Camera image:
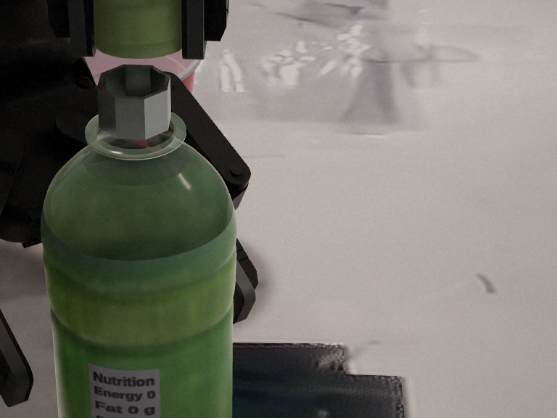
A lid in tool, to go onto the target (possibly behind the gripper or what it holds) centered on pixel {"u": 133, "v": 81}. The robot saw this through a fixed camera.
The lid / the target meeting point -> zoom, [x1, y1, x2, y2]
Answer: [40, 0, 200, 160]
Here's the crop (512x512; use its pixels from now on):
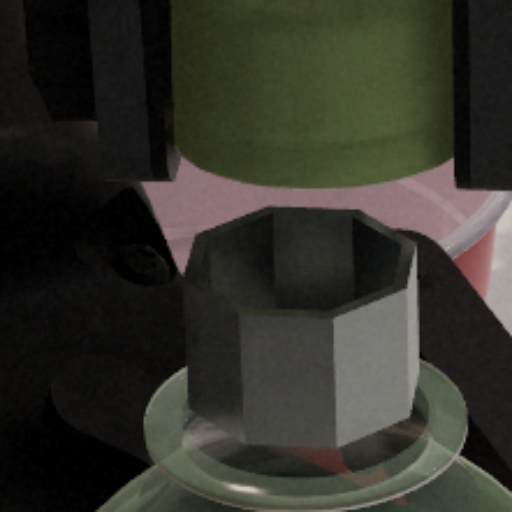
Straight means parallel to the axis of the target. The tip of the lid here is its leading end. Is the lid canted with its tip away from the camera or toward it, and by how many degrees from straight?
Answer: Tip toward the camera, 6°
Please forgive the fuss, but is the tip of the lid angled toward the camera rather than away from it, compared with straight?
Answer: Yes
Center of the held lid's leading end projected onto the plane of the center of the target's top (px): (323, 232)
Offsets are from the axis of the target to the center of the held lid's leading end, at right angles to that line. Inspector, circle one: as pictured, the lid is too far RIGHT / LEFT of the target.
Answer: Right
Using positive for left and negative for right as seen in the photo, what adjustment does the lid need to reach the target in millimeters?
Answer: +2 mm
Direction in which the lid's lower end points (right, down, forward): [-0.02, 0.89, 0.46]
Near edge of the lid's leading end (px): (322, 190)
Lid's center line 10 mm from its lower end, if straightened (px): (317, 43)
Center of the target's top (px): (300, 261)
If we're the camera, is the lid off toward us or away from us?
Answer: away from us
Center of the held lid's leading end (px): (320, 134)
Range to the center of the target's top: 52.8 cm
